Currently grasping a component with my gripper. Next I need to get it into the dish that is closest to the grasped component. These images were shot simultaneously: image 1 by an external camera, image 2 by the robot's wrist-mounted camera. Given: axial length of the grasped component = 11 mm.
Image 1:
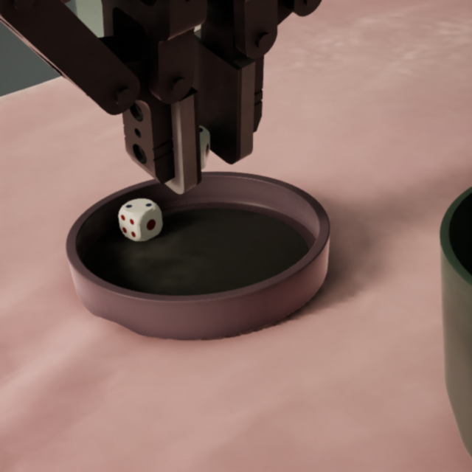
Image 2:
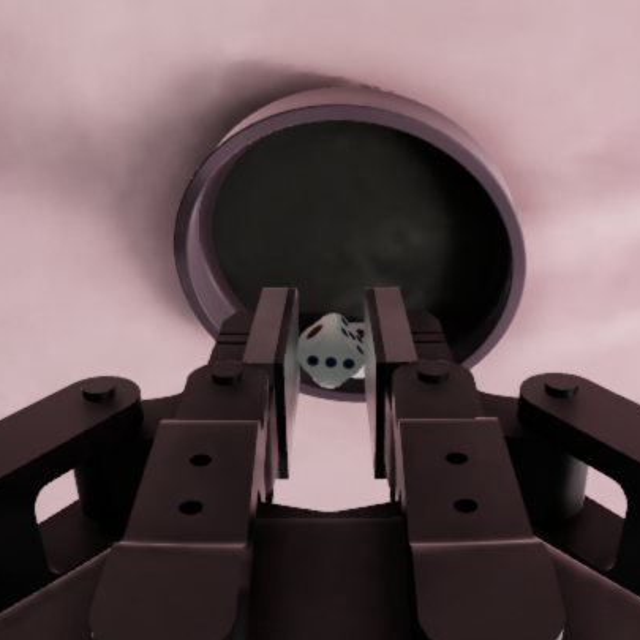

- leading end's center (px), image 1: [190, 161]
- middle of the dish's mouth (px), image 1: [197, 230]
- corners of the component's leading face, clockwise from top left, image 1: [176, 147], [210, 152], [203, 175], [169, 170]
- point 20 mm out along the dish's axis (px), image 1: [192, 173]
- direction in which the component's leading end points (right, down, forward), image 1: [-0.01, 0.71, 0.70]
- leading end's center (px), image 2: [331, 339]
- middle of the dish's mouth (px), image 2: [346, 272]
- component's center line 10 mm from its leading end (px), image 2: [330, 360]
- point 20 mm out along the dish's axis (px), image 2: [335, 325]
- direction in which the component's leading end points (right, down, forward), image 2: [0.00, -0.27, 0.96]
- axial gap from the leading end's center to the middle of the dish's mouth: 23.8 mm
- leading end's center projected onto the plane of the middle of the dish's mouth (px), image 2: [345, 275]
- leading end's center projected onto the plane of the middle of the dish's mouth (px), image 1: [196, 229]

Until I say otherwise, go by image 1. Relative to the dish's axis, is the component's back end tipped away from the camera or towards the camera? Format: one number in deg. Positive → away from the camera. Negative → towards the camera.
-16

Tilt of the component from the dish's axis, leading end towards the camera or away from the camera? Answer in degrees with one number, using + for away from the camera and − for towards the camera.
16

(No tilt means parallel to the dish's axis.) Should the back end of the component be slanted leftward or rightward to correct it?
It should be slanted leftward.

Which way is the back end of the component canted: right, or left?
It's canted right.

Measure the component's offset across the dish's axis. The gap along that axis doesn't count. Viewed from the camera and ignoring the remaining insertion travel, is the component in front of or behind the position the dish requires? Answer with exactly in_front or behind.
behind
